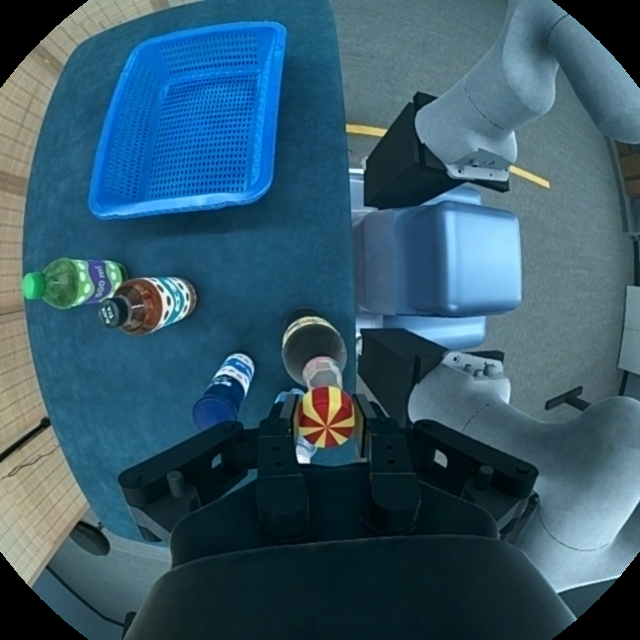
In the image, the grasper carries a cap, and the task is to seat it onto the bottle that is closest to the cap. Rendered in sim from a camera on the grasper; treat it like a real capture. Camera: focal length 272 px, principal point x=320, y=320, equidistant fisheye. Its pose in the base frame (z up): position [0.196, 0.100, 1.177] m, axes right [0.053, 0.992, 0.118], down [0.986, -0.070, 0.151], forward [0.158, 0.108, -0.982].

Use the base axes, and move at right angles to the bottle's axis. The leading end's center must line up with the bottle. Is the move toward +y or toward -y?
+y
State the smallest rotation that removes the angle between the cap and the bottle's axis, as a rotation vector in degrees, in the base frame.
[-7, -2, 0]
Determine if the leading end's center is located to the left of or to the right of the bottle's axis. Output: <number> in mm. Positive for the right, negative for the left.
-5
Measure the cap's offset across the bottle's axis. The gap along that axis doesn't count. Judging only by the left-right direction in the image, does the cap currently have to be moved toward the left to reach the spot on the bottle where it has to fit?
No
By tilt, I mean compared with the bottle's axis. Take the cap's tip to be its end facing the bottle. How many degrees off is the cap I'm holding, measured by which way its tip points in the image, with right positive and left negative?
7°
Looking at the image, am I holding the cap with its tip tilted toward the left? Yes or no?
No
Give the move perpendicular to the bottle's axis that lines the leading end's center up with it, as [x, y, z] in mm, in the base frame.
[-0.1, 5.0, 0.0]
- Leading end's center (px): x=325, y=410
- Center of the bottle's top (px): x=325, y=384
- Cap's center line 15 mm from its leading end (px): x=326, y=424
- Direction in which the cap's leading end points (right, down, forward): [-0.01, -0.19, 0.98]
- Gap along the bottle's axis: 39 mm
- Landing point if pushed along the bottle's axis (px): x=318, y=385
